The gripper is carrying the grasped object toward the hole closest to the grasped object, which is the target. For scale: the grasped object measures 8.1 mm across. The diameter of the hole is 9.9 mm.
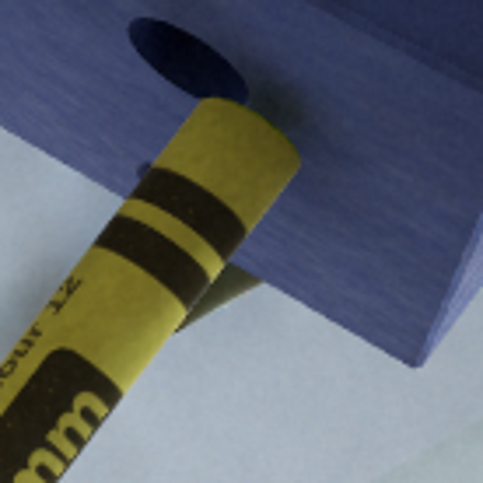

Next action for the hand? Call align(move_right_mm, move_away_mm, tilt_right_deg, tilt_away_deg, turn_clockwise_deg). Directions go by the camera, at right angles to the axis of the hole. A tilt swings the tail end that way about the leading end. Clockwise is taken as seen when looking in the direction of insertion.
align(-6.3, 2.4, 1, -2, 0)

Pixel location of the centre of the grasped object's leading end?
(252, 130)

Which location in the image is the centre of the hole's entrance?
(187, 63)

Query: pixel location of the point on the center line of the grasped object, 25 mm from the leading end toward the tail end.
(27, 424)

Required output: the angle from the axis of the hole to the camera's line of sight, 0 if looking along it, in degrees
70 degrees

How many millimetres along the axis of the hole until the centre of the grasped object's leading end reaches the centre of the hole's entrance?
2.2 mm

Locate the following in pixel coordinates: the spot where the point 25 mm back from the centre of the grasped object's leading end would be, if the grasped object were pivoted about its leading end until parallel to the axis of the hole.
(34, 426)

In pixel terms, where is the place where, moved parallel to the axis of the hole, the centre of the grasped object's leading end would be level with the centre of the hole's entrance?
(271, 104)
